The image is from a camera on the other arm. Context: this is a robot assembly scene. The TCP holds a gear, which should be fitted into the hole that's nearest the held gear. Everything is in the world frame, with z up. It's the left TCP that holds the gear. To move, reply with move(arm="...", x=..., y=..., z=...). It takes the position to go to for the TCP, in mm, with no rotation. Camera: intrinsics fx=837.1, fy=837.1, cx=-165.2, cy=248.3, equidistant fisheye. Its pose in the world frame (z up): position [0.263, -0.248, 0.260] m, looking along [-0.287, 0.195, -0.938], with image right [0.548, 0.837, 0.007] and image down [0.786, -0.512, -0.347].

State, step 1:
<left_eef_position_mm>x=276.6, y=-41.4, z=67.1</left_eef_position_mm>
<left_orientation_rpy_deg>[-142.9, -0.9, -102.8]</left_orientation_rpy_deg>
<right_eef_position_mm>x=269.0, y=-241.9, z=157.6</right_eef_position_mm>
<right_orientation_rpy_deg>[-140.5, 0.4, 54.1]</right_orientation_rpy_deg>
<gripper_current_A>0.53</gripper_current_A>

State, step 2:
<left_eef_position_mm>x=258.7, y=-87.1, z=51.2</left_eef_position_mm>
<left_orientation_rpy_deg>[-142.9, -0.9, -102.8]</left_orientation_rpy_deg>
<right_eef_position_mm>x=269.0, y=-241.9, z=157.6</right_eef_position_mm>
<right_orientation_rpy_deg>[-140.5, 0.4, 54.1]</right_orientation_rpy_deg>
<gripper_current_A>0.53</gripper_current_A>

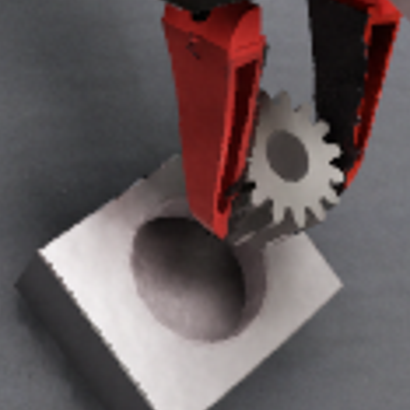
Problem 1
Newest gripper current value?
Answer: 0.53 A

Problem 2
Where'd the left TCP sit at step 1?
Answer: x=276.6, y=-41.4, z=67.1

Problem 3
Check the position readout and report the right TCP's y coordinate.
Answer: -241.9
